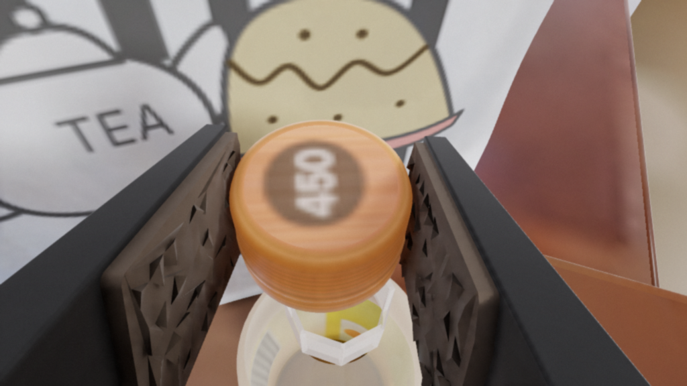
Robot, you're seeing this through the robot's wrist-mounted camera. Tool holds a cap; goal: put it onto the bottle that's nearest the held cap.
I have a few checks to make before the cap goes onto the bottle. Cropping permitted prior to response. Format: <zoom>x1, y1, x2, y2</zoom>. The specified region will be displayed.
<zoom>150, 86, 450, 386</zoom>
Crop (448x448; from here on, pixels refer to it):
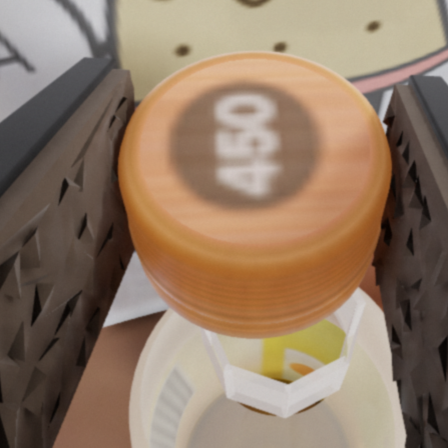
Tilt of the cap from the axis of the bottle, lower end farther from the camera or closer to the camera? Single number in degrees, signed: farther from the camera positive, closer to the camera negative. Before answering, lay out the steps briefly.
Lower end at (256, 224)
10 mm back along its center line: (256, 185)
If it were straight, that would be at (256, 185)
The difference has a component of 0.9 px farther from the camera
At about 6.94 px/mm, that's 0.9 / 6.94 = 0.1 mm
Its top leans asin(0.1 / 10) = 1° that way, so its lower end points closer to the camera
So: -1
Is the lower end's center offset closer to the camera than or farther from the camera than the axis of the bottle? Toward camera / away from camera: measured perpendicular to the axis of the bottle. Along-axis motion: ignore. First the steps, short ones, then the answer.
Lower end at (256, 224), bottle at (282, 307)
Gap along the axis ≈ 19.9 mm
Pushed straight on, it lands at (256, 284)
Its miss has a component of 22.6 px farther from the camera
Scale that way ≈ 5.93 px/mm
Offset = 22.6 / 5.93 = 3.8 mm
So: farther
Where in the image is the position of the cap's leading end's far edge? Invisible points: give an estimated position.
(262, 131)
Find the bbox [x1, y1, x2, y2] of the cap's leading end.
[138, 131, 373, 340]
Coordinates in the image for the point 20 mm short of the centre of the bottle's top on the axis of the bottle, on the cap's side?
(287, 251)
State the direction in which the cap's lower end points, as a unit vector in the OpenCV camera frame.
[-0.04, 0.57, 0.82]
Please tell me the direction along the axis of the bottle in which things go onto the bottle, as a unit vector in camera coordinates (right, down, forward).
[-0.04, 0.56, 0.83]
